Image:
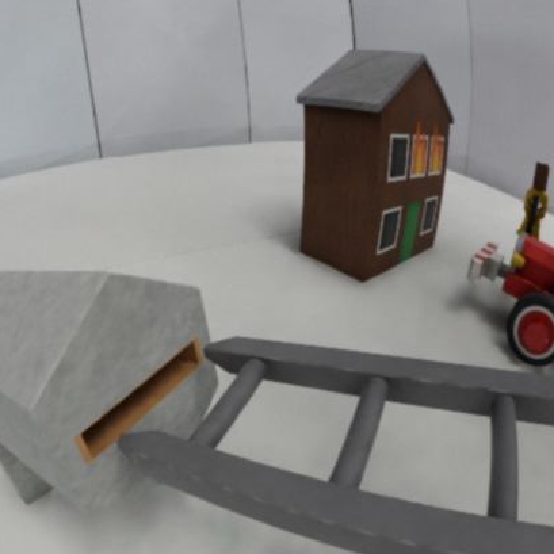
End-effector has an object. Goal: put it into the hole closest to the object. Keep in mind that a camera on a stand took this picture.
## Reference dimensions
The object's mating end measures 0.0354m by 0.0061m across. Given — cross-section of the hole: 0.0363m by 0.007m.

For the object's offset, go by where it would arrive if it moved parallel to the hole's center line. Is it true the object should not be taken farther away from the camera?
No
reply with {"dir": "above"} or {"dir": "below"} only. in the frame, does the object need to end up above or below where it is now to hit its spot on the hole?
{"dir": "below"}
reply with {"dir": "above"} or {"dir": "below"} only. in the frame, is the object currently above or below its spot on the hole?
{"dir": "above"}
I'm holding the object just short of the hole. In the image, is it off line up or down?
up
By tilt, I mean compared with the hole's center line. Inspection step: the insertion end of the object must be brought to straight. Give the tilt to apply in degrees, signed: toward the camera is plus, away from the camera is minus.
-2°
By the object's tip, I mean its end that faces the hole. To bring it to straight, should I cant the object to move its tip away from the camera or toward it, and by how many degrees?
Tip away from the camera, 2°
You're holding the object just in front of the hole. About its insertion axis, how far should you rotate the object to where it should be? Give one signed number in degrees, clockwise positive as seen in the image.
+2°
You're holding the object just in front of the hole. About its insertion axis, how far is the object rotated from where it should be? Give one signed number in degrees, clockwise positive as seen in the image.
-2°
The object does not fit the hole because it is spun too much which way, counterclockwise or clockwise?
counterclockwise
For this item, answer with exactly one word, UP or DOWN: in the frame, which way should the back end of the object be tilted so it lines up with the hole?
DOWN
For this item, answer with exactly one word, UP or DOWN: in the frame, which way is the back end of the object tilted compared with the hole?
UP
